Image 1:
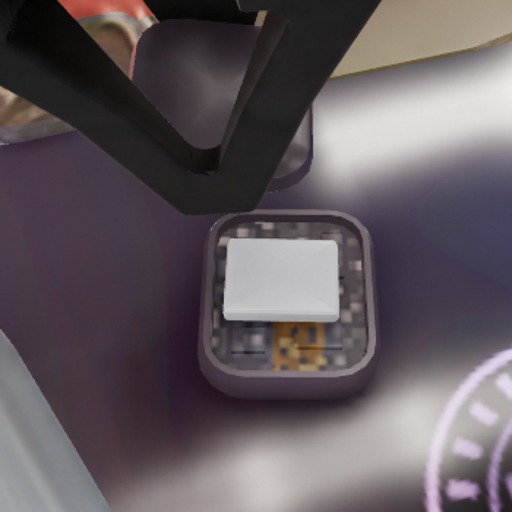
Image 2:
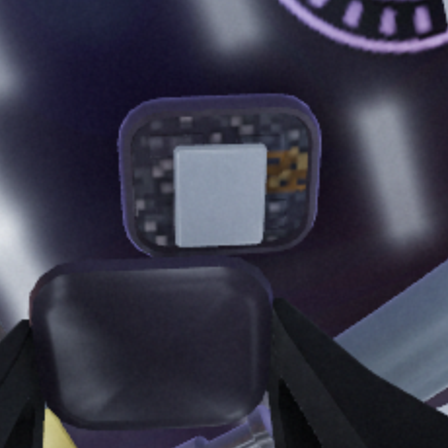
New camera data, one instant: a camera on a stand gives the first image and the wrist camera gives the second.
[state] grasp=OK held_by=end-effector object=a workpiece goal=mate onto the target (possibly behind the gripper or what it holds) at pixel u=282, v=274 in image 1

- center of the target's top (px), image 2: x=221, y=199
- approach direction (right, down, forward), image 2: [-0.02, -0.33, 0.94]
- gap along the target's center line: 33.6 mm
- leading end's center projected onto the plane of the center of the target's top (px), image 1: x=225, y=215
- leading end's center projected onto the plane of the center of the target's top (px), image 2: x=150, y=252
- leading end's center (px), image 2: x=152, y=346
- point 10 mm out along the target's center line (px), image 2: x=226, y=221
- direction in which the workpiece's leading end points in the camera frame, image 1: [-0.13, 0.59, 0.80]
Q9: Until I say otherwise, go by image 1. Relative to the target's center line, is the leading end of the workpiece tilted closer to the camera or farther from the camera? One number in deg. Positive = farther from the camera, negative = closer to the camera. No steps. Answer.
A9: 0.4
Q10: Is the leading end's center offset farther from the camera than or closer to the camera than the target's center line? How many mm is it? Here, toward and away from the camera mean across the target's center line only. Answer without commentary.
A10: 16.4 mm farther
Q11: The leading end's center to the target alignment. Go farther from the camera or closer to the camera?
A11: closer
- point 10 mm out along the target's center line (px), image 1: x=282, y=246
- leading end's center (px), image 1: x=219, y=106
